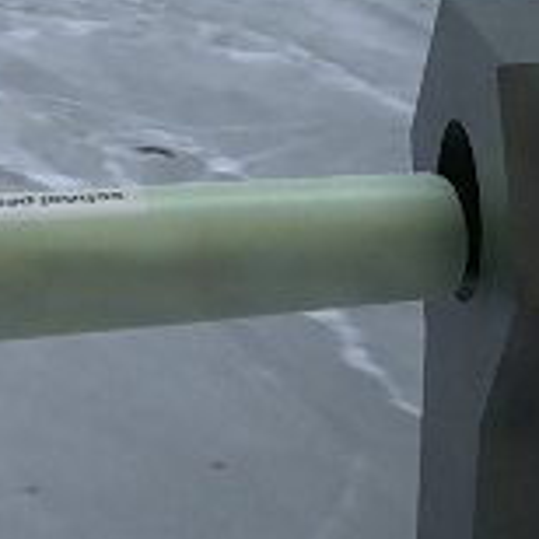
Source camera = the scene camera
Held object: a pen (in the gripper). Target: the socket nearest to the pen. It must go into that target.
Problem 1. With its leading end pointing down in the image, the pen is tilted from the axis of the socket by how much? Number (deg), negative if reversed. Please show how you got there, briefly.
Leading end at (456, 233)
30 mm back along its center line: (69, 261)
If it were straight, that would be at (67, 247)
The difference has a component of 14.1 px down in the image
At about 12.96 px/mm, that's 14.1 / 12.96 = 1.1 mm
Its back end leans asin(1.1 / 30) = 2° that way, so its leading end points up in the image
Final answer: -2
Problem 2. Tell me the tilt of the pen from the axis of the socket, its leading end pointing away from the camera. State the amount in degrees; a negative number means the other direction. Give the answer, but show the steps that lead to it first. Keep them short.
If it were straight, the pen would be seen about 77° from end-on
It's seen about 74° from end-on
Its back end leans 77 - 74 = 3° towards the camera, so its leading end points away from the camera
Final answer: 3
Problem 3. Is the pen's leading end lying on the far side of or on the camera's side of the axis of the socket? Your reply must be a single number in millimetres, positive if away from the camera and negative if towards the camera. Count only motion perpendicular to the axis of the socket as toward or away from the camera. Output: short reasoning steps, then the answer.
Leading end at (456, 233), socket at (458, 211)
Gap along the axis ≈ 0.5 mm
Pushed straight in, it lands at (463, 233)
Its miss has a component of 3.8 px towards the camera
Scale that way ≈ 3.09 px/mm
Offset = 3.8 / 3.09 = 1.2 mm
Final answer: -1.2
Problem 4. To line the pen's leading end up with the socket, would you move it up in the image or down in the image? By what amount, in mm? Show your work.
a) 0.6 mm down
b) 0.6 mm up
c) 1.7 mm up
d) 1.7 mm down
Leading end at (456, 233), socket at (458, 211)
Gap along the axis ≈ 0.5 mm
Pushed straight in, it lands at (463, 233)
Its miss has a component of 22.5 px down in the image
Scale that way ≈ 12.93 px/mm
Offset = 22.5 / 12.93 = 1.7 mm
Final answer: c
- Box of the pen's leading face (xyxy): [438, 172, 474, 294]
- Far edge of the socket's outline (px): (437, 212)
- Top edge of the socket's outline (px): (453, 119)
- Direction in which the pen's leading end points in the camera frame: [1.00, -0.07, 0.01]
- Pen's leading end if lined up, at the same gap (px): (451, 211)
